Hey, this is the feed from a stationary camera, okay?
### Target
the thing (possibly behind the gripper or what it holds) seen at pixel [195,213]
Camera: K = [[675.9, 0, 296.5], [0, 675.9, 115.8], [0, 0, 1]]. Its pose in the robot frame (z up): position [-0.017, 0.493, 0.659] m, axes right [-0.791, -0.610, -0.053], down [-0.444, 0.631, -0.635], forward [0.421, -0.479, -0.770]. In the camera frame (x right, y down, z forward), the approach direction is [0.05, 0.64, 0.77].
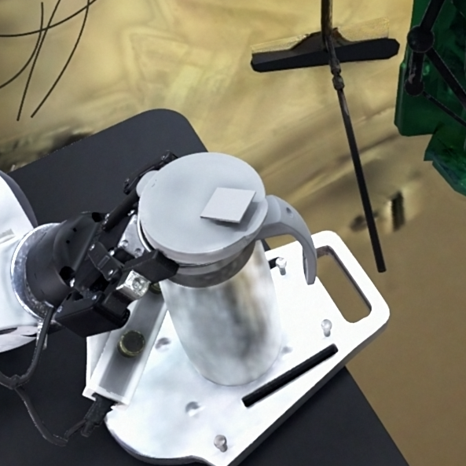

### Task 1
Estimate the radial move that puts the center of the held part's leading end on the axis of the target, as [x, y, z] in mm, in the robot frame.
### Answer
[6.1, 3.8, 0.0]

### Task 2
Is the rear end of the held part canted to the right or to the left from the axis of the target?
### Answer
right

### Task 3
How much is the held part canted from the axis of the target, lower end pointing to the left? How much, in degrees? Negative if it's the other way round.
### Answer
3

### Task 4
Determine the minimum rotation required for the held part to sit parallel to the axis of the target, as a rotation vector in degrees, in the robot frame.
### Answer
[-5, -2, 0]

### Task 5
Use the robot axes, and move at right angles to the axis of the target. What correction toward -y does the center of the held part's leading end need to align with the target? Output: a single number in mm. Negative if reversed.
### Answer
-3.8

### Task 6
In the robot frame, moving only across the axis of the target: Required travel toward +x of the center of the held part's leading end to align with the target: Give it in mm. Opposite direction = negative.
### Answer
6.1

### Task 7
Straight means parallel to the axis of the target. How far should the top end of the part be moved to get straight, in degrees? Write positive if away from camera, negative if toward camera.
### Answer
-4°

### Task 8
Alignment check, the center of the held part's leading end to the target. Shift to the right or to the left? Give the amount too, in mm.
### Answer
left, 6.5 mm

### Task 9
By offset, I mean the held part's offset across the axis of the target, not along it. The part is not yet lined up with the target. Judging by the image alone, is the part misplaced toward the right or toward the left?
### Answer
Toward the right

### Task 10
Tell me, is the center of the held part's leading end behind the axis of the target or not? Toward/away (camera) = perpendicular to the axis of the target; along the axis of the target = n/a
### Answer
no

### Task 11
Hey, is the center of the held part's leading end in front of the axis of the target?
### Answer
yes
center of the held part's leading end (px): (204, 210)
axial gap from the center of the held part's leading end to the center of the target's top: 4.5 mm
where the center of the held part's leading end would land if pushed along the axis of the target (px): (205, 213)
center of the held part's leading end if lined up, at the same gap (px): (194, 209)
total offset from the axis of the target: 7.2 mm
